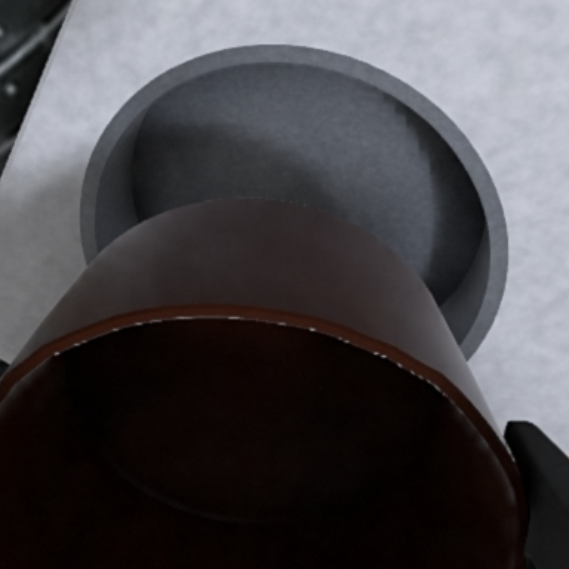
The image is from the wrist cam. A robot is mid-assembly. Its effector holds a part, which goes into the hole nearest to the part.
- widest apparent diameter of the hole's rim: 402 px
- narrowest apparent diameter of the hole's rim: 342 px
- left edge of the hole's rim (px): (97, 189)
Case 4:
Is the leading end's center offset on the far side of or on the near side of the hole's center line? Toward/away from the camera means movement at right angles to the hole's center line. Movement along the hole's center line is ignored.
far side
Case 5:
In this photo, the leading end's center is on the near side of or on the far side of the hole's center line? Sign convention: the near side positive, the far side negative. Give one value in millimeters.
-10
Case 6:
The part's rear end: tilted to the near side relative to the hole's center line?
yes
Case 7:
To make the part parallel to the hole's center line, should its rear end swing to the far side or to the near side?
far side
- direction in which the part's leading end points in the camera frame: [0.07, -0.43, 0.90]
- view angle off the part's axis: 38°
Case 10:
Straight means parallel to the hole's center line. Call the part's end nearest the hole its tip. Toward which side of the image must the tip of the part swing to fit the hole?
Right
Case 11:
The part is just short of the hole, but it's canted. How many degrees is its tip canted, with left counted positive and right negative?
+8°
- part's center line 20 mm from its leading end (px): (241, 470)
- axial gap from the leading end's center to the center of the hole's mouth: 16 mm
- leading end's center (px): (252, 368)
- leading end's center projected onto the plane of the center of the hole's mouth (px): (273, 306)
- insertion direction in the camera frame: [0.21, -0.42, 0.88]
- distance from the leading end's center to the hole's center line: 10 mm
